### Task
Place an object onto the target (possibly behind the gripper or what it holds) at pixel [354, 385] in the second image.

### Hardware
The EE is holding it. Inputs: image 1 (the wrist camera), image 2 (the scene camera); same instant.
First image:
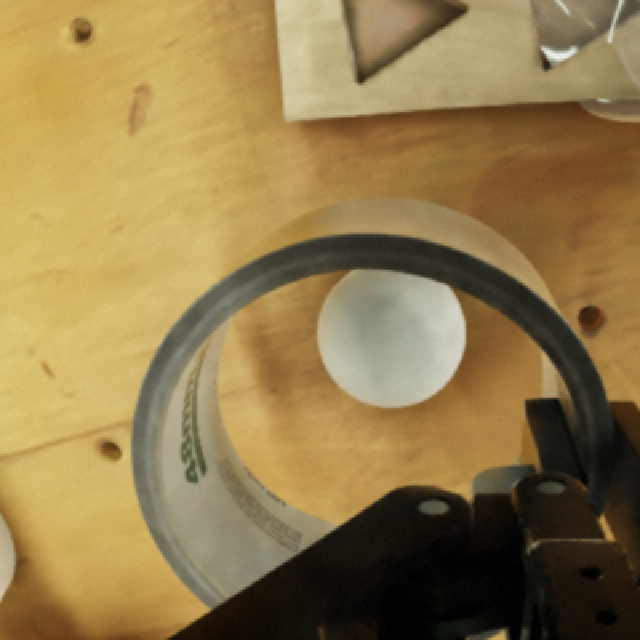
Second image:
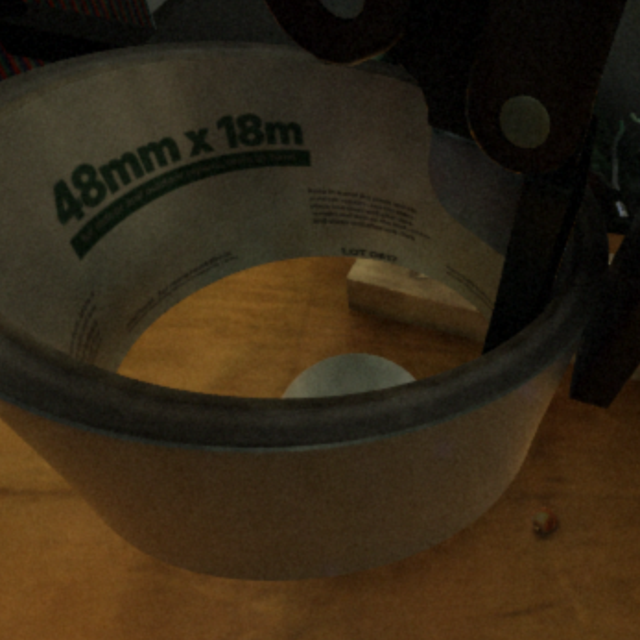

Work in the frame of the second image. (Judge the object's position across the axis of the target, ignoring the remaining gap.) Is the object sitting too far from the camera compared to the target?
No
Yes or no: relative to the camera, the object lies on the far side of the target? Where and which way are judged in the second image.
No
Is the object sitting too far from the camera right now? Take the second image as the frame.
No
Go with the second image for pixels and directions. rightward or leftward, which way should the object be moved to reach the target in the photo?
rightward
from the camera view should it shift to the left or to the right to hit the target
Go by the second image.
to the right
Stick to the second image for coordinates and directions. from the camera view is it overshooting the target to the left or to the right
to the left
